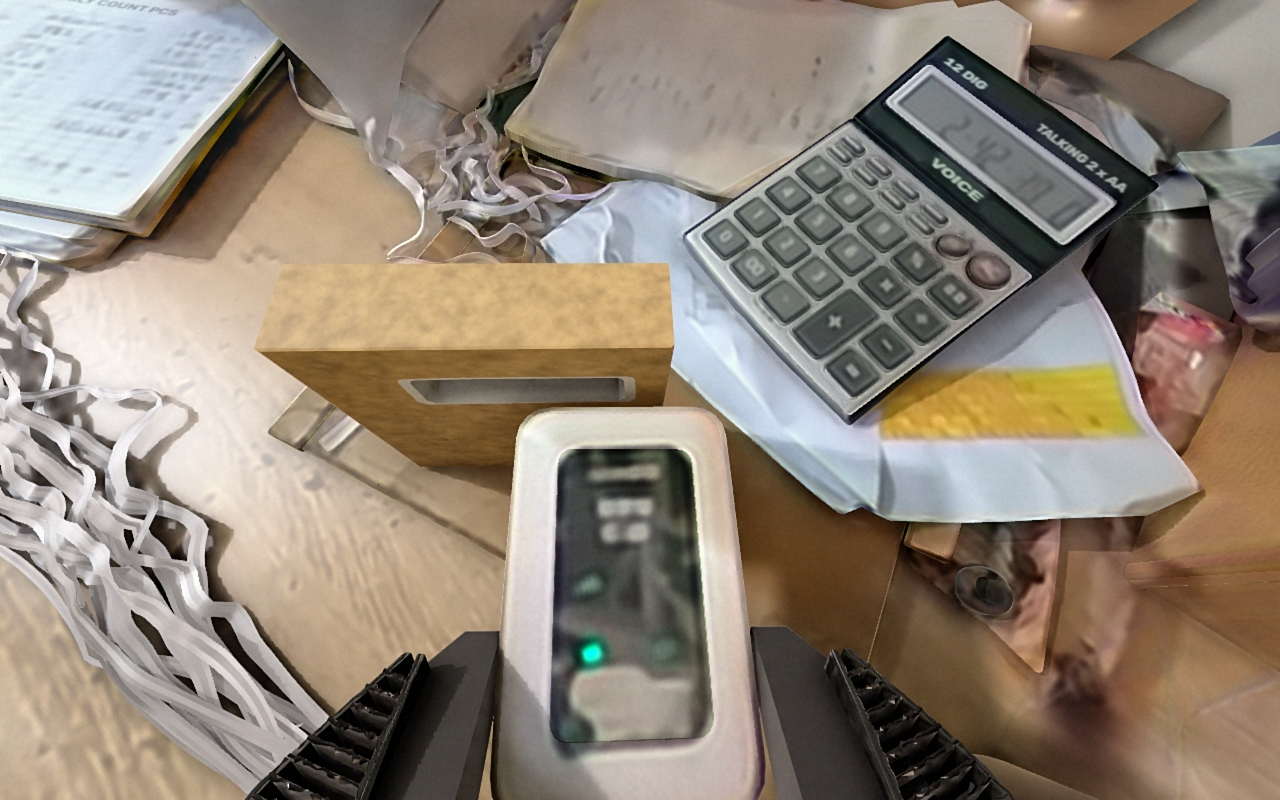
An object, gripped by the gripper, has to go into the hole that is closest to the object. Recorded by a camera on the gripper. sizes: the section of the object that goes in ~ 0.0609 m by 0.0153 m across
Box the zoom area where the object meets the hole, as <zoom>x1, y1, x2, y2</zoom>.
<zoom>280, 30, 1050, 800</zoom>
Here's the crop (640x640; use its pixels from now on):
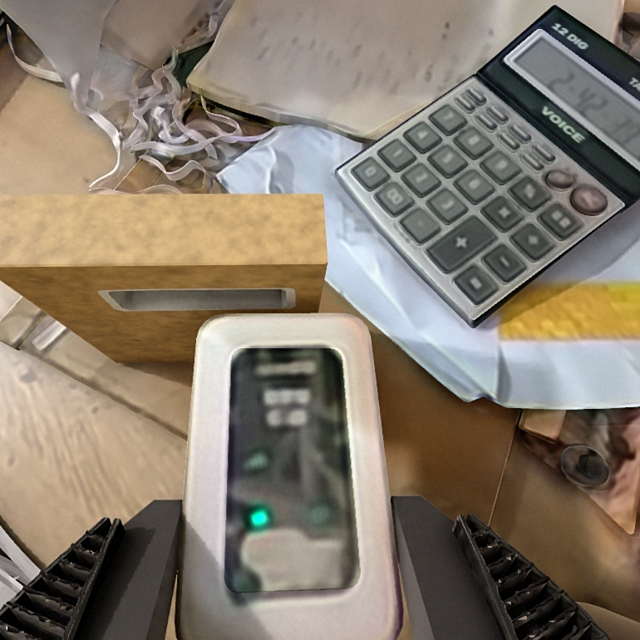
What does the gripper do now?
Move the object 30.0 mm left. Then push it straight in.
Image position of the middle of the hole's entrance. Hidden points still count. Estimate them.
(201, 299)
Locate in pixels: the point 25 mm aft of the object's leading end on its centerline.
(284, 385)
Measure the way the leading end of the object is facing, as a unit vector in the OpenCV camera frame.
[-0.03, -0.92, 0.38]
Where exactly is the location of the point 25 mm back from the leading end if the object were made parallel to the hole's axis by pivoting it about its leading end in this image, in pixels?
(284, 384)
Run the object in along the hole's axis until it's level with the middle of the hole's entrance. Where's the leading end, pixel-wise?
(283, 302)
